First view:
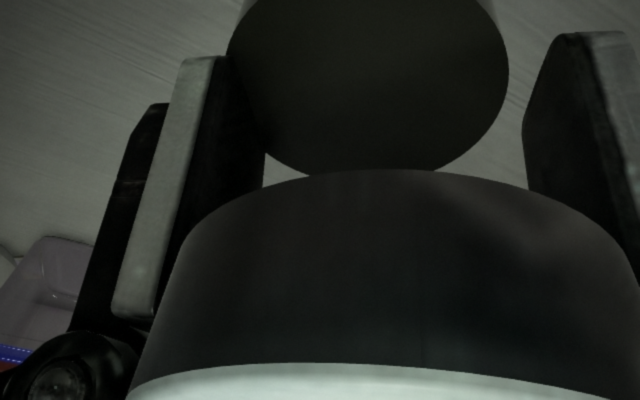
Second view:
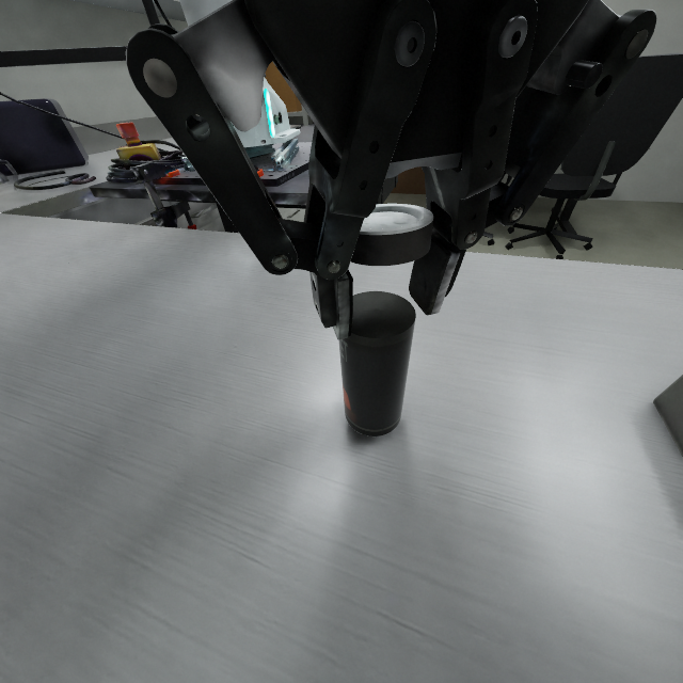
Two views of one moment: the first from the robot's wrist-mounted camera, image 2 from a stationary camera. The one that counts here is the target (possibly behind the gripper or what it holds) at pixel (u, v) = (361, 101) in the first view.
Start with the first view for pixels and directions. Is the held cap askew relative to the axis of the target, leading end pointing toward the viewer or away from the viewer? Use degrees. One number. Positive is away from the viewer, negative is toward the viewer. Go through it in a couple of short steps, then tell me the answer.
If it were straight, the held cap would be seen about 69° from end-on
It's seen about 65° from end-on
Its tail end leans 69 - 65 = 4° toward the viewer, so its leading end points away from the viewer
So: +4

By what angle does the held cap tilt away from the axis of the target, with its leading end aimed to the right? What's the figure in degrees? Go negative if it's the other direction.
+1

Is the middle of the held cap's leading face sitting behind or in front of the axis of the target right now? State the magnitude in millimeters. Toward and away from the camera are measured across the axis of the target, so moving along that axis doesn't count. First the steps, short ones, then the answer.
The first view: leading end at (386, 311), target at (361, 101)
The second view: leading end at (382, 246), target at (375, 312)
Let g be the gap along the axis, d the offset away from the first view's camera, and s the offset to the right in the first view
s ≈ 3.6 mm
In the first view it looks 19.7 mm out along the axis: 0.67 g + 0.74 d - 0.03 s = 19.7
In the second view it looks 29.1 mm out along the axis: 0.8 g - 0.55 d + 0.21 s = 29.1
Solving: g = 33.2 mm, d = -3.3 mm
So: In front, 3.3 mm

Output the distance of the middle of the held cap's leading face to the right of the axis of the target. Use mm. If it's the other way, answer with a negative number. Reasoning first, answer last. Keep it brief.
Leading end at (386, 311), target at (361, 101)
Gap along the axis ≈ 33.1 mm
Pushed straight on, it lands at (386, 84)
Its miss has a component of 25.1 px to the right
Scale that way ≈ 7.03 px/mm
Offset = 25.1 / 7.03 = 3.6 mm
So: +3.6
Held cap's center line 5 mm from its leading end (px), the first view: (386, 363)
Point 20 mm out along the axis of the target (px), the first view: (355, 215)
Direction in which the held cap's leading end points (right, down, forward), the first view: [0.10, -0.78, 0.62]
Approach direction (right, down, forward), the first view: [0.09, -0.81, 0.57]
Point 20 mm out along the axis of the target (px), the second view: (376, 277)
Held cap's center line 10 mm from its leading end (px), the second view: (383, 223)
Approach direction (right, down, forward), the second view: [0.05, 0.74, 0.67]
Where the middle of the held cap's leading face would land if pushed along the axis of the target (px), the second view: (380, 307)

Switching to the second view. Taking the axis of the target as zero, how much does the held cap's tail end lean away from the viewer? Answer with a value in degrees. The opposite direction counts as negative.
+3
